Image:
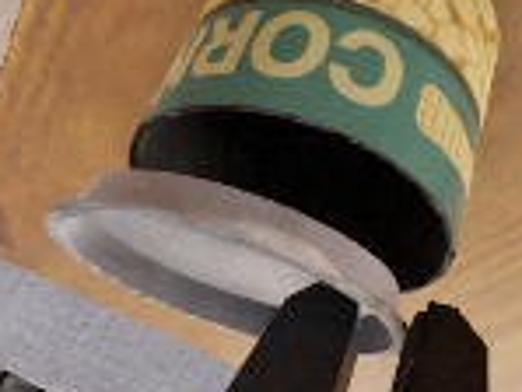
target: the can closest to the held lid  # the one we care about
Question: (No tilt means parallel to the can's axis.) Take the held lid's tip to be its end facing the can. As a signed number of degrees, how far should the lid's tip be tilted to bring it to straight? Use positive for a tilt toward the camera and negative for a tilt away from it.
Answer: -9°
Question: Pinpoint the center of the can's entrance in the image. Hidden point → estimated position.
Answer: [288, 216]
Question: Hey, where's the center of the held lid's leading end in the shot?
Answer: [243, 249]
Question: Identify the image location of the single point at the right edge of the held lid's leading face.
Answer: [394, 302]
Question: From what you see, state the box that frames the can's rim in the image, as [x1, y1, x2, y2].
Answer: [134, 109, 447, 295]
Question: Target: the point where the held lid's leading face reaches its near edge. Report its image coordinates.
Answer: [260, 195]
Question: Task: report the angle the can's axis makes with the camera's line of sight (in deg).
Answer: 62
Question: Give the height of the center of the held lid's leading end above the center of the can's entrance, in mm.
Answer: 10
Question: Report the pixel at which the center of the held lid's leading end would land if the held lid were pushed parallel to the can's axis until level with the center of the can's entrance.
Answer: [261, 204]
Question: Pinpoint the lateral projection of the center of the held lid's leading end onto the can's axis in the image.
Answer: [271, 261]
